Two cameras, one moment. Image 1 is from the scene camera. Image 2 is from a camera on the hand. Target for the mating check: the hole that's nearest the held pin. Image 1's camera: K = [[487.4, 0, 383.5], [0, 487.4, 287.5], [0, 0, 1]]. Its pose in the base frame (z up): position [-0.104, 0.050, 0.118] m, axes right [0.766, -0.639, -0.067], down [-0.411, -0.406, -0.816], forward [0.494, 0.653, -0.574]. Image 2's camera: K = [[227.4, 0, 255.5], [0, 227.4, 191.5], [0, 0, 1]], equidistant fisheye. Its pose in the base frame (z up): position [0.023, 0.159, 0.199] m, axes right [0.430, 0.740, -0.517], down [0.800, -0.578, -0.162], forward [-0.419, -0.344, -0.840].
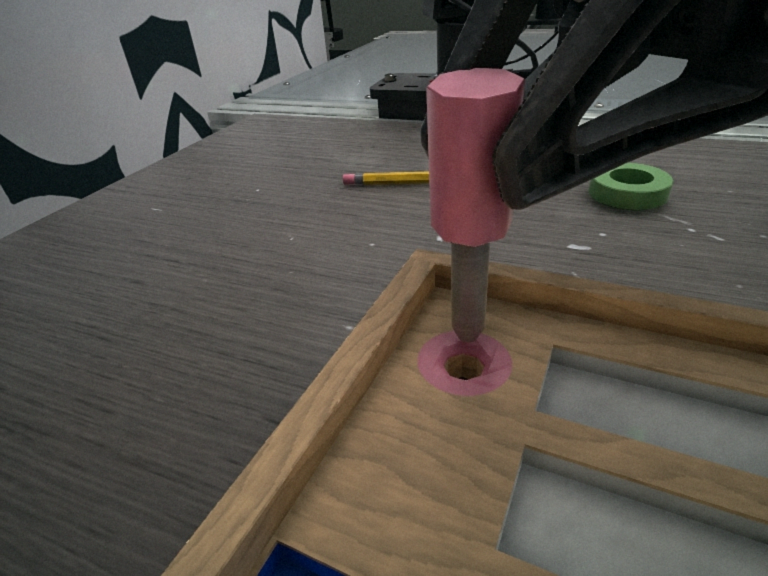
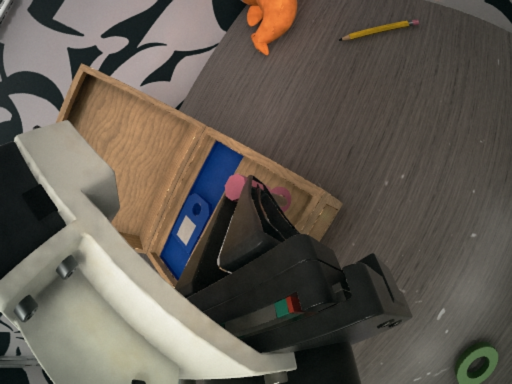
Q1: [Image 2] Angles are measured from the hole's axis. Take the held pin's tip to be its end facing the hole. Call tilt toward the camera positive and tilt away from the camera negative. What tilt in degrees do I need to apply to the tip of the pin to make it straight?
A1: -4.9°
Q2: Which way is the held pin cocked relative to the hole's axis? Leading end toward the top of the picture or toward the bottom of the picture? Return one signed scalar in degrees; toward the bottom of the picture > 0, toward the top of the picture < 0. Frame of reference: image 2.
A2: 0.4
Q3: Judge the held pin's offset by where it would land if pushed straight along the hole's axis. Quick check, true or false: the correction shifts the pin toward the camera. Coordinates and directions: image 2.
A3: False
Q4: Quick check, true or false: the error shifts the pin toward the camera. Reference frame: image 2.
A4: True
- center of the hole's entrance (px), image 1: (464, 360)
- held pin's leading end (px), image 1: (467, 335)
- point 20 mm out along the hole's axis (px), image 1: (466, 291)
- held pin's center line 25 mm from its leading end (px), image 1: (470, 252)
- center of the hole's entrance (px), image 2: (278, 200)
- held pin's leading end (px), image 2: (285, 202)
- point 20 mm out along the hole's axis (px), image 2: (266, 196)
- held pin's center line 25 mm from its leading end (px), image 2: (267, 197)
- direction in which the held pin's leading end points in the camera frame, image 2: [0.58, 0.19, 0.79]
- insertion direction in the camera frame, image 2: [0.52, 0.16, 0.84]
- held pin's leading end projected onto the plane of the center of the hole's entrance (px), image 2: (285, 202)
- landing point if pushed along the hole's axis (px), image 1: (467, 341)
